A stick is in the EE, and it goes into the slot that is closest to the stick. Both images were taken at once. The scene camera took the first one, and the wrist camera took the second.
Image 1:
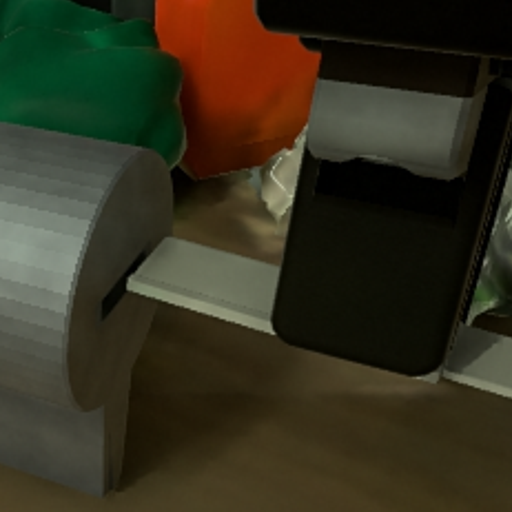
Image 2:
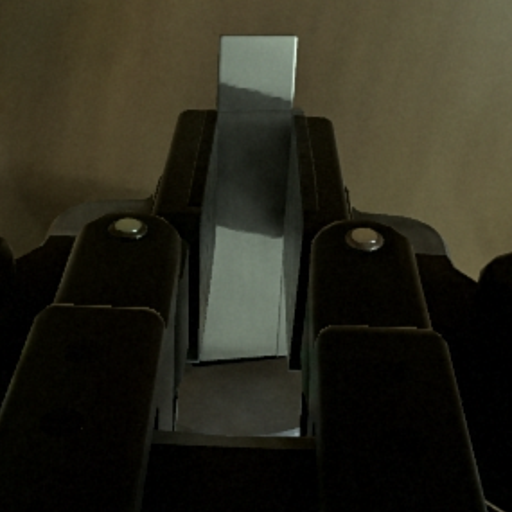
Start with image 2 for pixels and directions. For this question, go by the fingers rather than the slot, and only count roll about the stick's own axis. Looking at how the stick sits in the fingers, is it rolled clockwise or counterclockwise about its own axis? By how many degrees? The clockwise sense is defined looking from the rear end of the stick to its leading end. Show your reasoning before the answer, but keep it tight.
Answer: Across its leading end, its midline runs from (196, 358) to (286, 352)
Square in the fingers, that would run from (196, 352) to (287, 357)
So it's rolled about 13° counterclockwise
Final answer: 13° counterclockwise

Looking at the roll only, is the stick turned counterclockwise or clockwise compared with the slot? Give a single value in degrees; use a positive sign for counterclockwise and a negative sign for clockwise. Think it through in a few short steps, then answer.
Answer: Across its leading end, its midline runs from (196, 358) to (286, 352)
Matched to the slot, that would run from (196, 359) to (285, 351)
So it's rolled about 2° clockwise
Final answer: -2

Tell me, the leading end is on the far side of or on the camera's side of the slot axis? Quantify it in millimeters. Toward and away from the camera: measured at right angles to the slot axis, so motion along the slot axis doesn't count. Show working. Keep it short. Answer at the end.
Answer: Image 2: leading end at (241, 355), slot at (239, 355)
Image 1: leading end at (147, 261), slot at (124, 283)
Let g be the gap along the axis, d the offset away from image 2's camera, and s the offset to the right in image 2
s ≈ 0.3 mm
In image 2 it looks 0.0 mm out along the axis: 0.81 g + 0.58 d = 0.0
In image 1 it looks -4.1 mm across the axis (down is positive): 0.93 d + 0.36 s = -4.1
Solving: g = 3.2 mm, d = -4.5 mm
Final answer: 4.5 mm to the camera's side

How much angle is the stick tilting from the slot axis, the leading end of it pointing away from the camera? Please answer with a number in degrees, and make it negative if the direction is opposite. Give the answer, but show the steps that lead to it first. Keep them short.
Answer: Leading end at (241, 355)
50 mm back along its center line: (257, 69)
If it were straight, that would be at (255, 75)
The difference has a component of 6.0 px away from the camera
At about 2.23 px/mm, that's 6.0 / 2.23 = 2.7 mm
Its rear end leans asin(2.7 / 50) = 3° that way, so its leading end points towards the camera
Final answer: -3
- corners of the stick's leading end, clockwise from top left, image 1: (167, 233), (165, 245), (125, 291), (126, 279)
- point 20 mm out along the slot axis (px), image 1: (252, 315)
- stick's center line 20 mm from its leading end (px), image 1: (277, 299)
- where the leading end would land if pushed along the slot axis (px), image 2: (241, 371)
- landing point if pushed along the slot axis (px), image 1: (127, 257)
